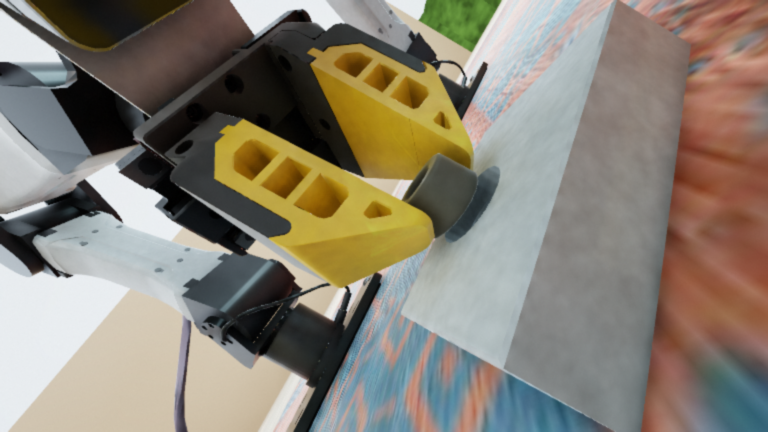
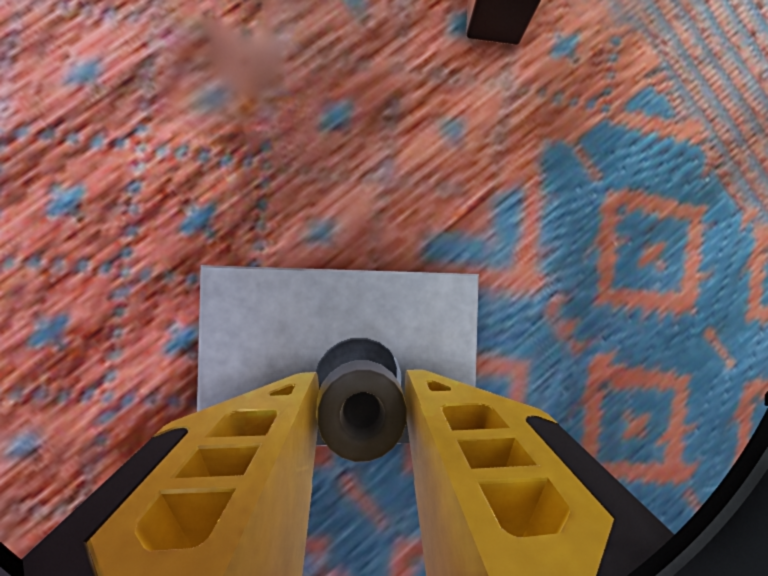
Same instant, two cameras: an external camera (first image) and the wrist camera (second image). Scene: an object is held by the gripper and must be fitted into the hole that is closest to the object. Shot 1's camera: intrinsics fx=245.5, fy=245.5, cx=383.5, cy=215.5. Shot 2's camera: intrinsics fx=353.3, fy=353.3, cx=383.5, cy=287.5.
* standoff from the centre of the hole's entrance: 0.3 cm

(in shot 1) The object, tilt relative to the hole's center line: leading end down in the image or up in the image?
down

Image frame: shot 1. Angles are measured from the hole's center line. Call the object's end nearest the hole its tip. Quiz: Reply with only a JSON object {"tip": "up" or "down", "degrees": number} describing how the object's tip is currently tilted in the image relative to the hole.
{"tip": "down", "degrees": 3.5}
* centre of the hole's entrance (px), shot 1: (469, 204)
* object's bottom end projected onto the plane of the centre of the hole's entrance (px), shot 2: (360, 400)
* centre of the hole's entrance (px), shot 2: (358, 381)
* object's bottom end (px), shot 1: (451, 206)

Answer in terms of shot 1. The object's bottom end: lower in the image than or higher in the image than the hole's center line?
lower

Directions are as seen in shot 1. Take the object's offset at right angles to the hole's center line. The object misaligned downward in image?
Yes
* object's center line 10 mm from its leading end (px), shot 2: (362, 412)

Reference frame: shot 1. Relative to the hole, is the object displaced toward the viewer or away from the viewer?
Away from the viewer

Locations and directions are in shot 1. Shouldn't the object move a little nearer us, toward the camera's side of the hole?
Yes
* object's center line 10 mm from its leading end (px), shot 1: (426, 190)
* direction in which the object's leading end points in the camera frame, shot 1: [0.84, 0.53, 0.11]
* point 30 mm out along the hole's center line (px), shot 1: (383, 154)
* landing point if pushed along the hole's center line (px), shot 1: (459, 211)

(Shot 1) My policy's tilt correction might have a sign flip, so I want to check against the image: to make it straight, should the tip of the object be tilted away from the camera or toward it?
The tip should be tilted toward the camera.

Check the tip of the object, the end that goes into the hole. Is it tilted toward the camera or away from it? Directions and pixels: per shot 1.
Away from it
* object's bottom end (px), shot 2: (360, 403)

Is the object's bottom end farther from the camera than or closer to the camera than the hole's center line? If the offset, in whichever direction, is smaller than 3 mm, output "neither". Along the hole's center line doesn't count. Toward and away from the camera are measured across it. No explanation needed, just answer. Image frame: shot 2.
farther

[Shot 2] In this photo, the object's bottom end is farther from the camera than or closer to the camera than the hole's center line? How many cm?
farther, 0.6 cm

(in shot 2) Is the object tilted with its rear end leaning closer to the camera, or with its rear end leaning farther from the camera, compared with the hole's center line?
closer
